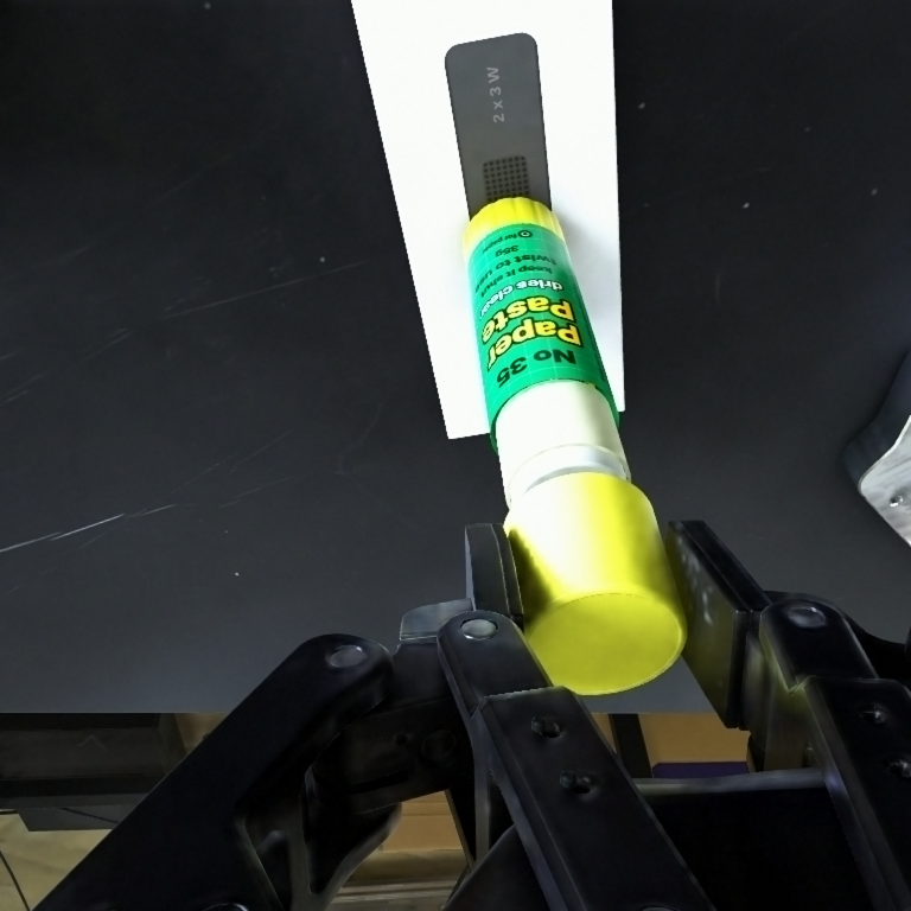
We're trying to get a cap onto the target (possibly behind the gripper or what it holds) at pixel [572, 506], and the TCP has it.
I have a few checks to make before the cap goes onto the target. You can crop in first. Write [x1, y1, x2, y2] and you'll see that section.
[380, 350, 710, 680]
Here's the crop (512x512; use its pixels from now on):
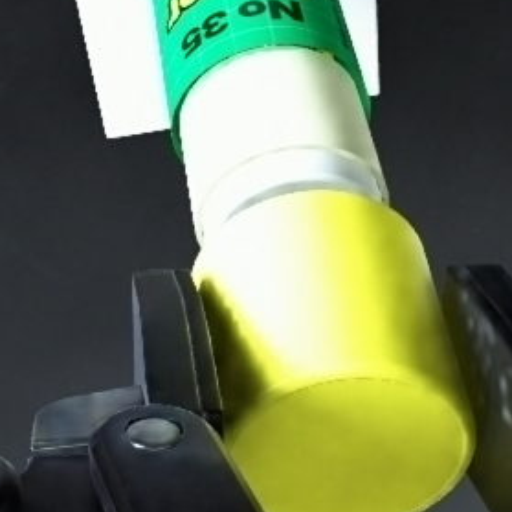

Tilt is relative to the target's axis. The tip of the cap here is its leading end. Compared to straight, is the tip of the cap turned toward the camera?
No

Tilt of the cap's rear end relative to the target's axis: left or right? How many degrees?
left, 0.6°

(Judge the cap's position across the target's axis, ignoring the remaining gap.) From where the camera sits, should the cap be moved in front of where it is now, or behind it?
behind
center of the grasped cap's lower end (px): [307, 279]
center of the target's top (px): [297, 243]
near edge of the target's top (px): [283, 179]
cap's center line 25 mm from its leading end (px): [339, 431]
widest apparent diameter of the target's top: 185 px
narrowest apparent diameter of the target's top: 124 px
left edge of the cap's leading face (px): [192, 302]
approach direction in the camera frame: [-0.07, -0.68, 0.73]
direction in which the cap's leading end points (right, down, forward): [-0.04, -0.63, 0.77]
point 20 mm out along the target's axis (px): [324, 359]
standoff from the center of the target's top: 0.9 cm
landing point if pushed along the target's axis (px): [295, 227]
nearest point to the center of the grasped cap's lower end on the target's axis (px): [309, 294]
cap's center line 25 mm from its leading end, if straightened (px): [344, 440]
